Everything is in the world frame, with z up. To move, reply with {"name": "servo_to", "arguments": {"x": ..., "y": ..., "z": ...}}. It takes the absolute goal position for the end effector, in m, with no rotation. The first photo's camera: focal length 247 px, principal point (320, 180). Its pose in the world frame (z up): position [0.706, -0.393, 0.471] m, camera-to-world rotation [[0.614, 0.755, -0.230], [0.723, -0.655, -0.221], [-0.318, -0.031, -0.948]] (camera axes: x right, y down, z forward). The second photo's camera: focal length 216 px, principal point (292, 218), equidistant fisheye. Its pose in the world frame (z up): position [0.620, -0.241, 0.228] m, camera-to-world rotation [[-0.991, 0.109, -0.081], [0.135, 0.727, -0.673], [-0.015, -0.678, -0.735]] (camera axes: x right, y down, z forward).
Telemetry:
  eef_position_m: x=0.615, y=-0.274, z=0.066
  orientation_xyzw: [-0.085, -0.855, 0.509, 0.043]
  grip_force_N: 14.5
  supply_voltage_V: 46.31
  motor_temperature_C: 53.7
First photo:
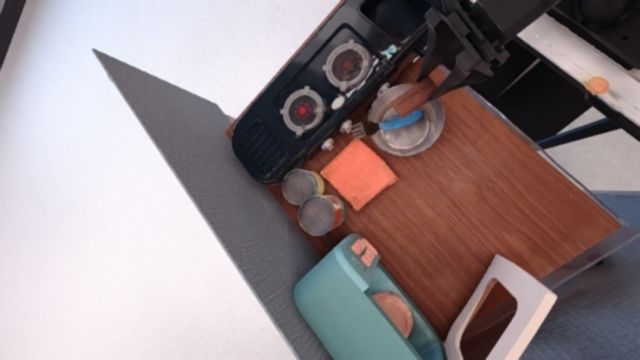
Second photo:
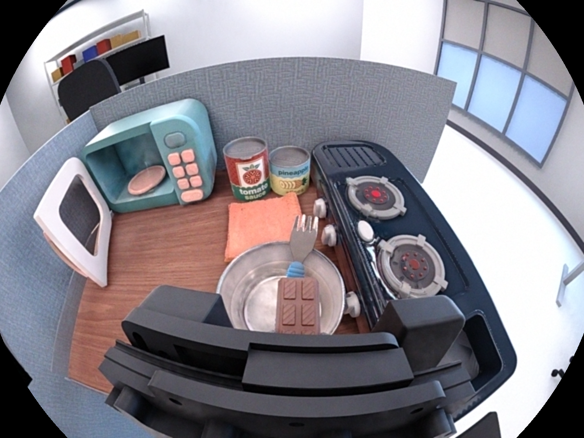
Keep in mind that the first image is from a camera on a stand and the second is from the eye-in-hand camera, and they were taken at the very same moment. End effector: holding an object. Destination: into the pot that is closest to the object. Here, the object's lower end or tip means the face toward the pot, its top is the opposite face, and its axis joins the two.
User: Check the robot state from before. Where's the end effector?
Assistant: x=0.615, y=-0.274, z=0.066

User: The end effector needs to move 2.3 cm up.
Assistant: {"name": "servo_to", "arguments": {"x": 0.615, "y": -0.274, "z": 0.089}}

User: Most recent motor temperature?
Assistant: 53.7 C
